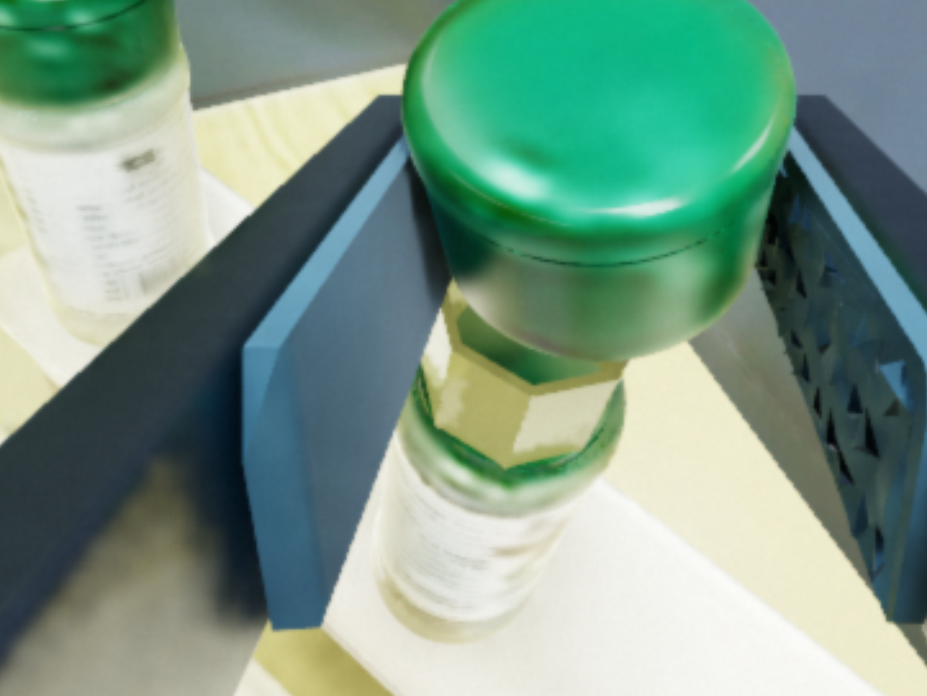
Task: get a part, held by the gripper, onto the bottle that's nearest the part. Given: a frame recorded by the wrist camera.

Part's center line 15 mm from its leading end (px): (598, 126)
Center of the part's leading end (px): (601, 217)
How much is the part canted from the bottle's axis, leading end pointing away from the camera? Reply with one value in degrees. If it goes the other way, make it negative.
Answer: +8.1
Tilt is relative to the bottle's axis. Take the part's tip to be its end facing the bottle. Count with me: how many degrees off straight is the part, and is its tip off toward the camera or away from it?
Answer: 8.1 degrees, away from the camera.
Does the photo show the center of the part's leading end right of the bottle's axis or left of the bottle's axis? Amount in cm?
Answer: 0.33 cm right
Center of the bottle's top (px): (544, 294)
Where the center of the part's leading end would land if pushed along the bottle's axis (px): (563, 318)
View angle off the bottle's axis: 35.7 degrees
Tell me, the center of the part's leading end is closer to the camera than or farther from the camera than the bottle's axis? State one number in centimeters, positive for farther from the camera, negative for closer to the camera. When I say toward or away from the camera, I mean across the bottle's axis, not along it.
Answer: -0.26
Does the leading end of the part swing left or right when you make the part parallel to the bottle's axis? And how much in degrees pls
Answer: 12.8 degrees left
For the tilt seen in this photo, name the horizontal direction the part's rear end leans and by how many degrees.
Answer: Left, 12.8°
